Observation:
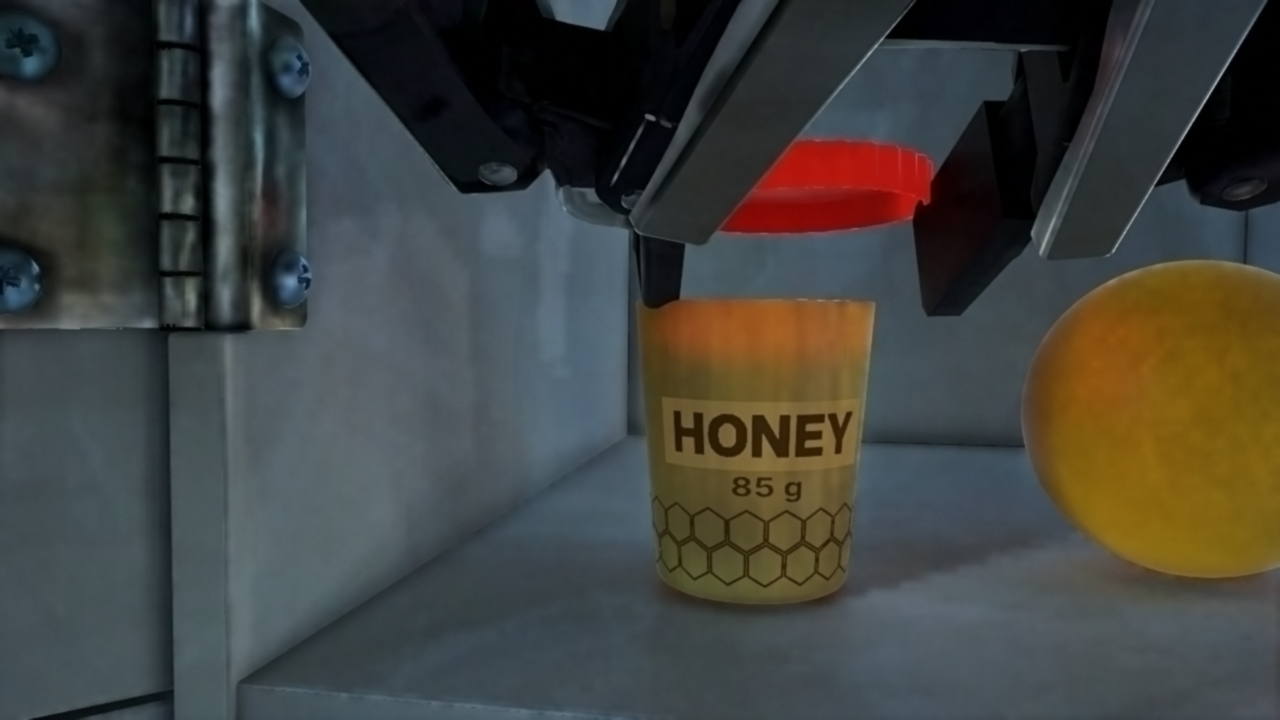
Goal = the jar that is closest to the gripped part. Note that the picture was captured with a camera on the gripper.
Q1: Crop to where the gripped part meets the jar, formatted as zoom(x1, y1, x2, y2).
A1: zoom(430, 20, 1010, 600)
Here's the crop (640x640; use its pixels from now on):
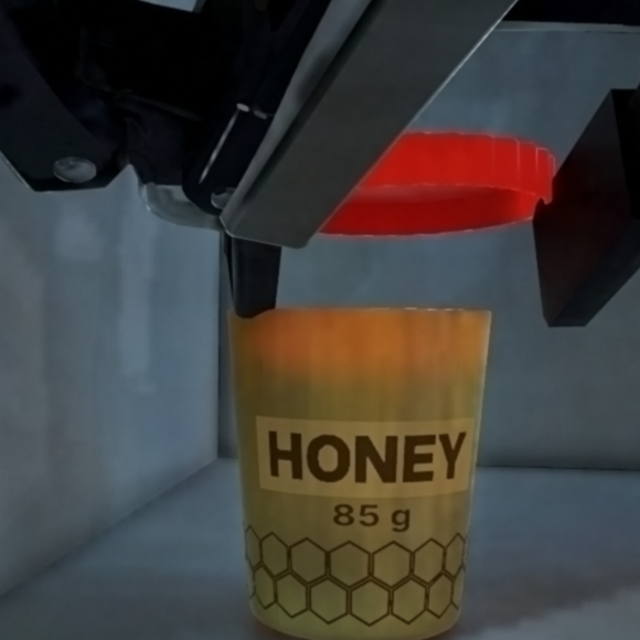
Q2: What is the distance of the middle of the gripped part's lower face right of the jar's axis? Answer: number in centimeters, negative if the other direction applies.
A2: +0.74
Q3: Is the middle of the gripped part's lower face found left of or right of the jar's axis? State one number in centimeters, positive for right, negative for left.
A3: +0.74
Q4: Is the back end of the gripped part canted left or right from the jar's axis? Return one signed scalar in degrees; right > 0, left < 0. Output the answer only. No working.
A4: -1
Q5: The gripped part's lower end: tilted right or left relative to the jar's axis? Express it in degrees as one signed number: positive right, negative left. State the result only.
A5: +1
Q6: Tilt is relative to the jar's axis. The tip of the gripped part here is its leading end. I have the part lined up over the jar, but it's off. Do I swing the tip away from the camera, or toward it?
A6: Away from the camera.
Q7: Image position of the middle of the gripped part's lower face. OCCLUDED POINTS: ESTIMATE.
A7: [402, 213]
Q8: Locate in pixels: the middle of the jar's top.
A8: [357, 310]
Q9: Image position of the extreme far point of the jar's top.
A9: [359, 312]
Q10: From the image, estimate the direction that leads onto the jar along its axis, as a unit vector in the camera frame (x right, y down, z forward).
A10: [-0.01, 1.00, 0.05]
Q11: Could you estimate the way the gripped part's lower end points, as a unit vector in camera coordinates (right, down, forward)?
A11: [0.01, 1.00, -0.02]
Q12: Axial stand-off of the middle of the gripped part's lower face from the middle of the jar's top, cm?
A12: 1.66 cm
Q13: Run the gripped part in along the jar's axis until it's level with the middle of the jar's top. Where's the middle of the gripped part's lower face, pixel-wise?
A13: [400, 310]
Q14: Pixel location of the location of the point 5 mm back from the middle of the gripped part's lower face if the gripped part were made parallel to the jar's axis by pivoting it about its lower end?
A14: [402, 184]
